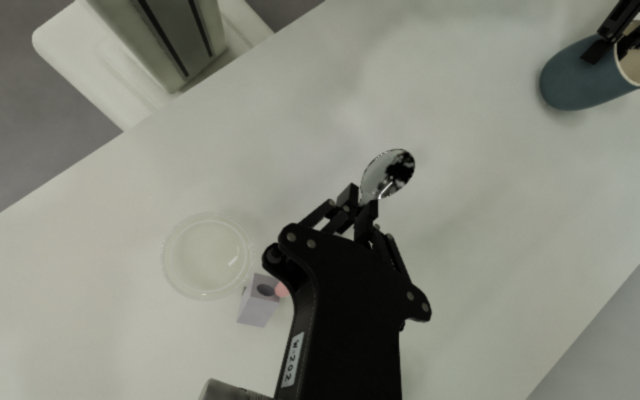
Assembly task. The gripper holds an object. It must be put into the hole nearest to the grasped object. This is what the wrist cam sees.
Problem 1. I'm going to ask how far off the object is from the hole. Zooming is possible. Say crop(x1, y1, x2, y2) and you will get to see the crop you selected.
crop(220, 240, 320, 340)
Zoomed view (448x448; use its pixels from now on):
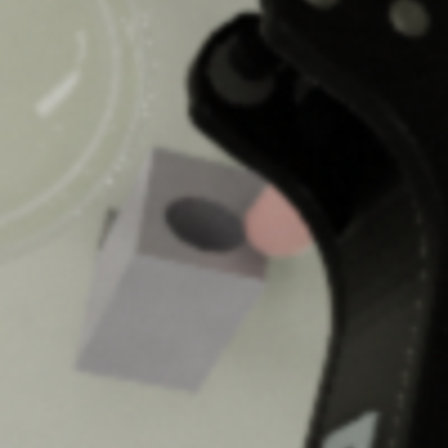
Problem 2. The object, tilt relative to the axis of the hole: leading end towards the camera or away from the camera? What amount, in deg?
Away, 3°
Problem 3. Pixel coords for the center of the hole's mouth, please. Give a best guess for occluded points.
[205, 224]
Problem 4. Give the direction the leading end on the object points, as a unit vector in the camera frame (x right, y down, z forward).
[-0.53, 0.67, 0.52]
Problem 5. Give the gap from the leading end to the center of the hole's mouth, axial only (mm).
1.7 mm
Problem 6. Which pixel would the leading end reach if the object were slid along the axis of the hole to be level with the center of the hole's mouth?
[262, 248]
